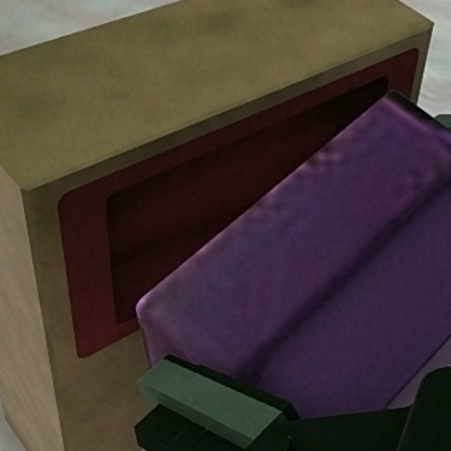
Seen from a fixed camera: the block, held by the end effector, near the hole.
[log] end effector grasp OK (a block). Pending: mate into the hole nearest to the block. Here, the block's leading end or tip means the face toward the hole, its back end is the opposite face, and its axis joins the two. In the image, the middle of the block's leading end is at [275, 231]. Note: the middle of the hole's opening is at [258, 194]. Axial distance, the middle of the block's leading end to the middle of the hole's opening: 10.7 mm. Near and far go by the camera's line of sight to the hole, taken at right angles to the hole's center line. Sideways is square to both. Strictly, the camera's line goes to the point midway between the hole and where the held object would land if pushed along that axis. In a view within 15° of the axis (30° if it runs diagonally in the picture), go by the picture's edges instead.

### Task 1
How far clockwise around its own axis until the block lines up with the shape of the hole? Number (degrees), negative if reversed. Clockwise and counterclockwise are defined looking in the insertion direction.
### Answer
11
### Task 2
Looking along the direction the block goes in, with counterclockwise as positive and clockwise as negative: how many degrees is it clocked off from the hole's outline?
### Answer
11°
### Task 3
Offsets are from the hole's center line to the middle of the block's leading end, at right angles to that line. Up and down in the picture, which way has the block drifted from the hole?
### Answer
Down
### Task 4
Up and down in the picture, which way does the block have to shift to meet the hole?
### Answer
Up
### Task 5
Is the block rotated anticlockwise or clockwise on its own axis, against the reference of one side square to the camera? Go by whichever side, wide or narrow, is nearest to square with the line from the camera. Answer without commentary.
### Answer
clockwise
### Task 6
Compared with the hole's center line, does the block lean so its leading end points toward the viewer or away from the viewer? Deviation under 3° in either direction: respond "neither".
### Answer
toward
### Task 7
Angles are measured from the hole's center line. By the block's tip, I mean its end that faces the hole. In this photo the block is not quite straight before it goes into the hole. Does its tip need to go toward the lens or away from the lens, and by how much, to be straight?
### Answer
Away from the lens, 12°
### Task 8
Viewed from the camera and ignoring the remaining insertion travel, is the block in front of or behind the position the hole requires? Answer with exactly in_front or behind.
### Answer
in_front
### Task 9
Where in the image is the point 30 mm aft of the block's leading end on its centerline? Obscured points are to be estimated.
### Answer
[399, 336]
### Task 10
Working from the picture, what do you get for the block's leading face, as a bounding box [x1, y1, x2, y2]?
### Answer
[133, 85, 396, 381]
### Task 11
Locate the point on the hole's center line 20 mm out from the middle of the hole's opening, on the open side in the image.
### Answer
[326, 255]
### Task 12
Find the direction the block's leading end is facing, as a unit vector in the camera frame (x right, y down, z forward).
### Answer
[-0.75, -0.59, 0.31]
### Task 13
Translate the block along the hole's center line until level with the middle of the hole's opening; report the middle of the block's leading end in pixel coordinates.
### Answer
[240, 199]
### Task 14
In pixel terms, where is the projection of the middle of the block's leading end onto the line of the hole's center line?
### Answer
[293, 226]
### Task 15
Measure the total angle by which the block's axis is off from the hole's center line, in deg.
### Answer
12°
